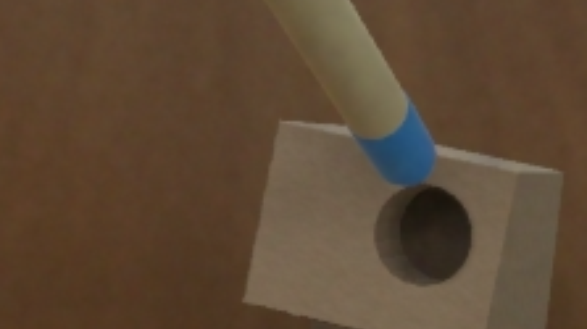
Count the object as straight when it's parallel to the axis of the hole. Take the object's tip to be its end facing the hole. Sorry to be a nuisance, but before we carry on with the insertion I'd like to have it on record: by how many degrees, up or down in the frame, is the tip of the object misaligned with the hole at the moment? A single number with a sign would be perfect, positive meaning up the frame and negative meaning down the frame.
-26°
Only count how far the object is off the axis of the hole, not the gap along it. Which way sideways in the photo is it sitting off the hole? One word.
right
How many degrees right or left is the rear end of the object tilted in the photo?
2° left.
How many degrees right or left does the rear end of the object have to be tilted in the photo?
2° right.
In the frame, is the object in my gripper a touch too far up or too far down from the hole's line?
up
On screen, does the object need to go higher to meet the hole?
No
